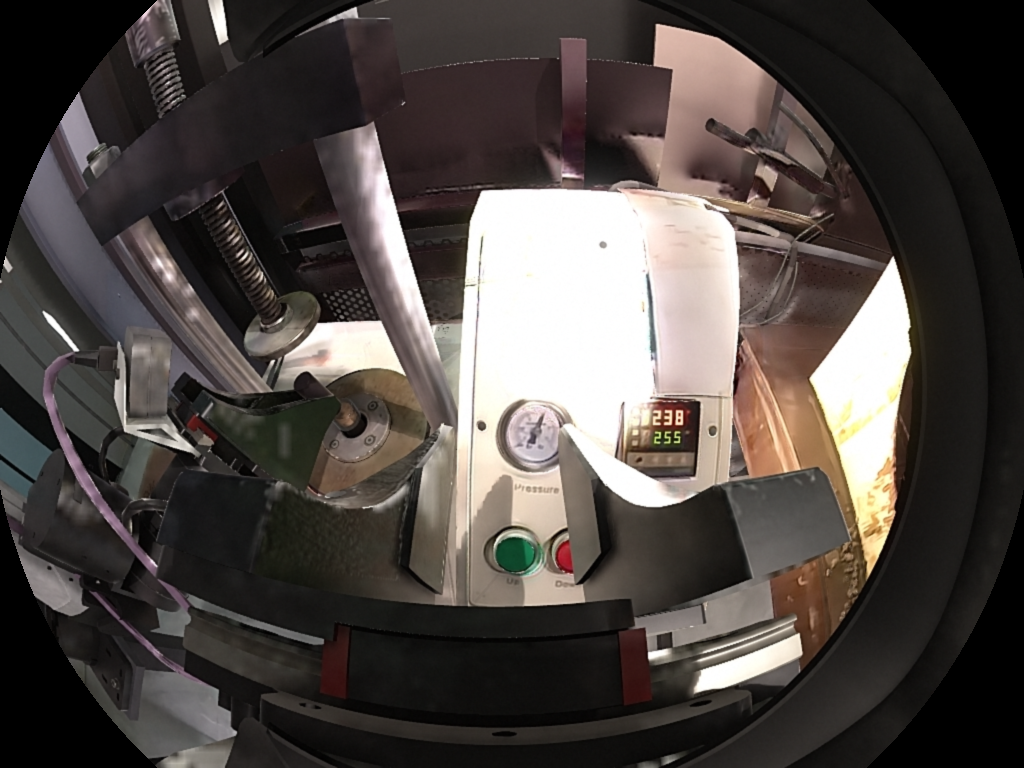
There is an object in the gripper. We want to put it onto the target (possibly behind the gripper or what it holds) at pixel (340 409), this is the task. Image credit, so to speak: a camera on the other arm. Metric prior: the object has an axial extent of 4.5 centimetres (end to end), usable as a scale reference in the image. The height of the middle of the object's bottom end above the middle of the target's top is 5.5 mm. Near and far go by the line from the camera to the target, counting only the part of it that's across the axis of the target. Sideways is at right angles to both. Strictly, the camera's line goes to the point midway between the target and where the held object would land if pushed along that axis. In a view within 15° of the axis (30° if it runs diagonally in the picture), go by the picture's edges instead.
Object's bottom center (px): (333, 408)
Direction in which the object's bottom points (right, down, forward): [0.18, 0.52, 0.83]
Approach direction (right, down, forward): [0.06, 0.58, 0.81]
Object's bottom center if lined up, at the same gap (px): (337, 405)
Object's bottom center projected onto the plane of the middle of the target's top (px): (336, 412)
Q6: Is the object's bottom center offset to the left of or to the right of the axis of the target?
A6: Left
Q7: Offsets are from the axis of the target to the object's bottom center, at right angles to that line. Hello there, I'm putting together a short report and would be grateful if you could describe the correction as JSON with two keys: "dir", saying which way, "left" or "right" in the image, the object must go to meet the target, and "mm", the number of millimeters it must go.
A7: {"dir": "right", "mm": 5}
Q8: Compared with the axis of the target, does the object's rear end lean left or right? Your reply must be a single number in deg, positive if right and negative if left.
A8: -8
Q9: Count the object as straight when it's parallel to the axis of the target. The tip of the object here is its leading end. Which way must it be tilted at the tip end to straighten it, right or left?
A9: left
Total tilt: 8°
